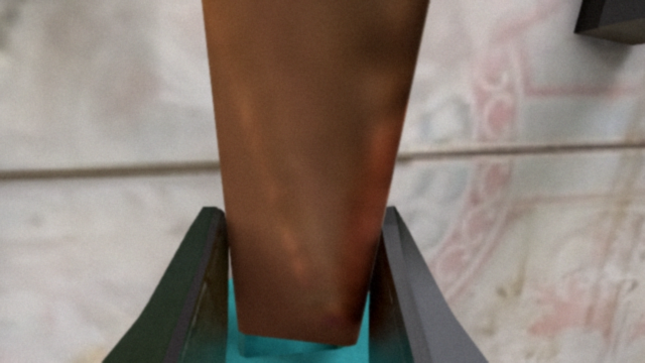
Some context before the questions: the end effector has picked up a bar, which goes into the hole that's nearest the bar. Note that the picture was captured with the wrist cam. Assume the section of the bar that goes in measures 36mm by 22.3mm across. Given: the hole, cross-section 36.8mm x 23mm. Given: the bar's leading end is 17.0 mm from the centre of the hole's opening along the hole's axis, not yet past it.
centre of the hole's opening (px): (292, 322)
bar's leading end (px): (301, 307)
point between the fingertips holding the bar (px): (303, 241)
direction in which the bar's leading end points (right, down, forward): [-0.07, 0.83, 0.55]
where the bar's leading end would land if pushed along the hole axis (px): (300, 339)
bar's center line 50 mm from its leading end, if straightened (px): (305, 172)

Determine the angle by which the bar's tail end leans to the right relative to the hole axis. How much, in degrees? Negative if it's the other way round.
1

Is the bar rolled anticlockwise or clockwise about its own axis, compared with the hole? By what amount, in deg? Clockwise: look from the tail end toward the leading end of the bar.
clockwise, 12°

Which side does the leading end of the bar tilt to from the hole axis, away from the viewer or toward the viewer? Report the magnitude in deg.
away, 1°

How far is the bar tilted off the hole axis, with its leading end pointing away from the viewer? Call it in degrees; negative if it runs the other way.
1

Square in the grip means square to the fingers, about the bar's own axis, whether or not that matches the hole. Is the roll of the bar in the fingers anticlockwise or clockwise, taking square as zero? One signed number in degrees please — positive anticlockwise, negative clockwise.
-7

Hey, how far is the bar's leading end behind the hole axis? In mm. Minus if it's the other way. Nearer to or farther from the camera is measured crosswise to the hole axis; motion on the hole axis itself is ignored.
-6.6
